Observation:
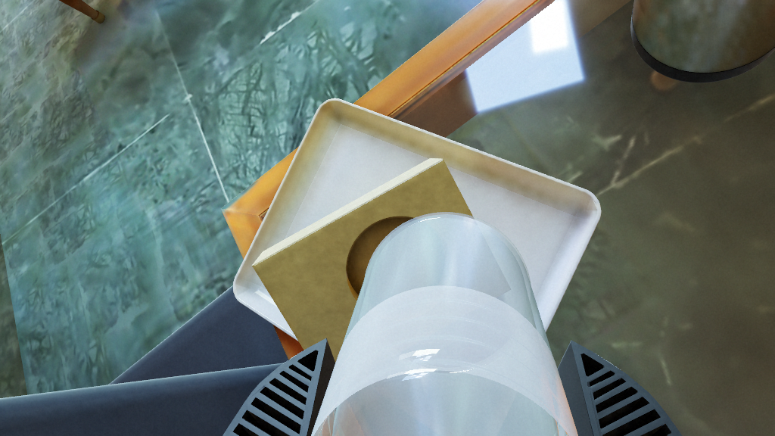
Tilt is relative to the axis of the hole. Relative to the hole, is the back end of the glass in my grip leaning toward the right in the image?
No
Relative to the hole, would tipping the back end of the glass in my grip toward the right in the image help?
Yes
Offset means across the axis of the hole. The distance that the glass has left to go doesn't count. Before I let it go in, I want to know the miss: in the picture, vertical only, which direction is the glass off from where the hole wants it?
Up
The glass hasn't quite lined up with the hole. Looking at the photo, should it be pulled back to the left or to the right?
It should be pulled back to the left.
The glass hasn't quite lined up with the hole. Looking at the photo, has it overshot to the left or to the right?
It has overshot to the right.
